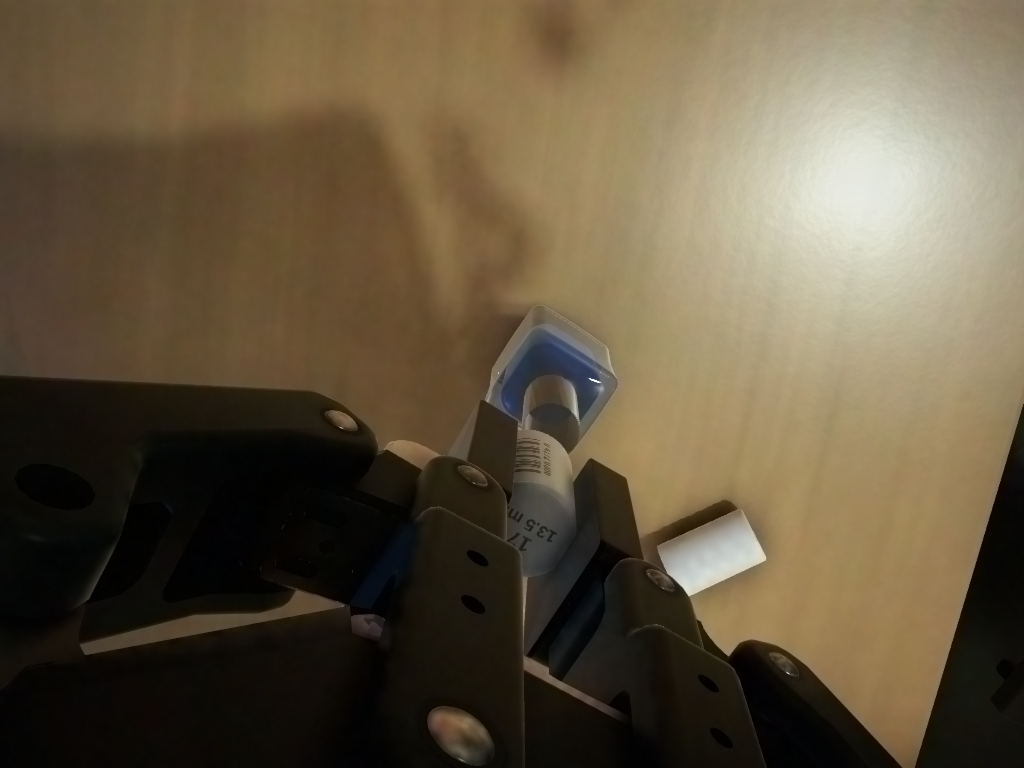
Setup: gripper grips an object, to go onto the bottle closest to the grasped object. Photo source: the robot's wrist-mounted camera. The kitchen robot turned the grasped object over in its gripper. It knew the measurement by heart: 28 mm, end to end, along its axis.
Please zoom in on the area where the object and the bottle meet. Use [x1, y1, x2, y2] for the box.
[410, 340, 640, 570]
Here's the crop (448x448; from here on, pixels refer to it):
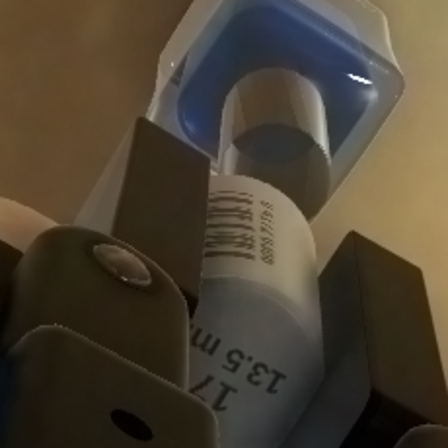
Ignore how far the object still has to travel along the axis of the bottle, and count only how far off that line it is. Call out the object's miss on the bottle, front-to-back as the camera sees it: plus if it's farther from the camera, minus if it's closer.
-2 mm
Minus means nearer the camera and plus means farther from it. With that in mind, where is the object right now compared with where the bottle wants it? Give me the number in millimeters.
-2 mm
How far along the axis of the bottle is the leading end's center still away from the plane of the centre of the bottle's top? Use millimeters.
32 mm
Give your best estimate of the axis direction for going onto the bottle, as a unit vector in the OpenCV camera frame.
[0.04, -0.26, 0.96]
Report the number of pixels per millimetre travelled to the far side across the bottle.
8.3
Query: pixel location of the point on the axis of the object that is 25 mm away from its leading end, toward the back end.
(224, 360)
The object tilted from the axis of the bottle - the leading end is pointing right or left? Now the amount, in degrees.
Left, 1°
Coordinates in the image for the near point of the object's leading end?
(229, 173)
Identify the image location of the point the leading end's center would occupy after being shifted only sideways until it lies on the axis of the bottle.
(275, 280)
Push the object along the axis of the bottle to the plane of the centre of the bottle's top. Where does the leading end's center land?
(233, 158)
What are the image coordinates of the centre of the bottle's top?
(274, 177)
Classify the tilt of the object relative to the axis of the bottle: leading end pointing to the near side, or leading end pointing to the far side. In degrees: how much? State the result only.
Far side, 1°
